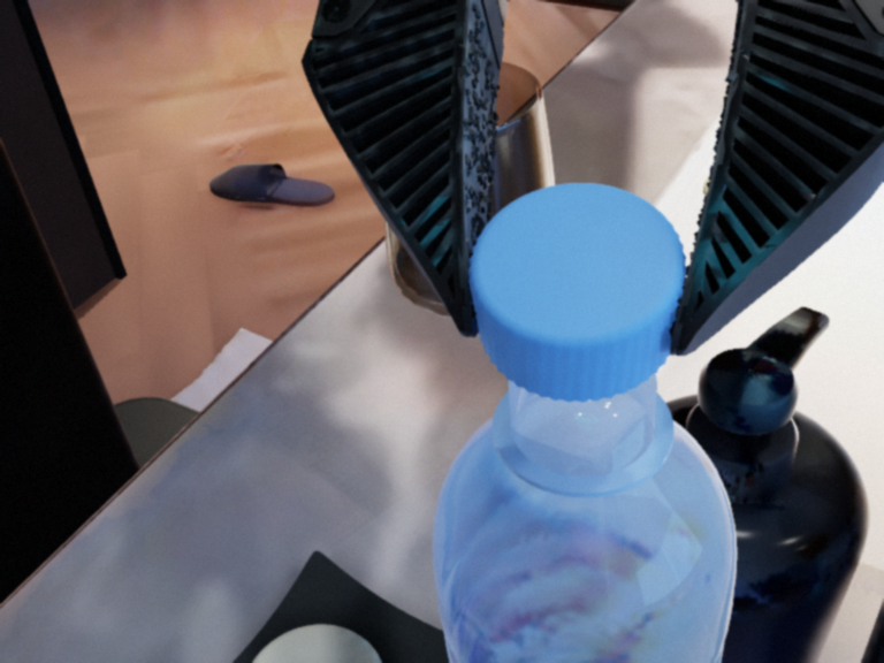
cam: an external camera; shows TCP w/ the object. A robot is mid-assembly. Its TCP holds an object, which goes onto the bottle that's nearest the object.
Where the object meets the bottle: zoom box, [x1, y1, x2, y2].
[350, 193, 820, 663]
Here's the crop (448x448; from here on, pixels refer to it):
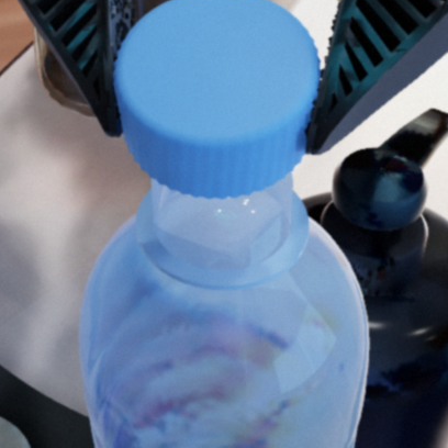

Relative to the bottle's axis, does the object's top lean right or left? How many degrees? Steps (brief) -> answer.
Bottom at (217, 117)
10 mm back along its center line: (215, 77)
If it were straight, that would be at (217, 66)
The difference has a component of 2.0 px left
At about 6.72 px/mm, that's 2.0 / 6.72 = 0.3 mm
Its top leans asin(0.3 / 10) = 2° that way, so its bottom points right
Answer: Left, 2°

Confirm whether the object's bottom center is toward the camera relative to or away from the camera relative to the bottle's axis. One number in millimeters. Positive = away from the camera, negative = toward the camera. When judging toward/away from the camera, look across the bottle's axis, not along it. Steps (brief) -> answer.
Bottom at (217, 117), bottle at (221, 179)
Gap along the axis ≈ 21.6 mm
Pushed straight on, it lands at (217, 214)
Its miss has a component of 34.8 px toward the camera
Scale that way ≈ 3.96 px/mm
Offset = 34.8 / 3.96 = 8.8 mm
Answer: -8.8

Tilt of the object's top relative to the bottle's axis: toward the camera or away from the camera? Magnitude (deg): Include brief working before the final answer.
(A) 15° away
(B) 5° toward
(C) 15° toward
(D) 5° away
If it were straight, the object would be seen about 51° from end-on
It's seen about 36° from end-on
Its top leans 51 - 36 = 15° toward the camera, so its bottom points away from the camera
Answer: C

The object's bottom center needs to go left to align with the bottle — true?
No

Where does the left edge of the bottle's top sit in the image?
(150, 178)

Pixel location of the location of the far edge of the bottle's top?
(221, 133)

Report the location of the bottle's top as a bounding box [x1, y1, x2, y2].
[151, 133, 293, 230]

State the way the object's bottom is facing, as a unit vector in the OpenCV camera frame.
[0.14, 0.58, 0.80]
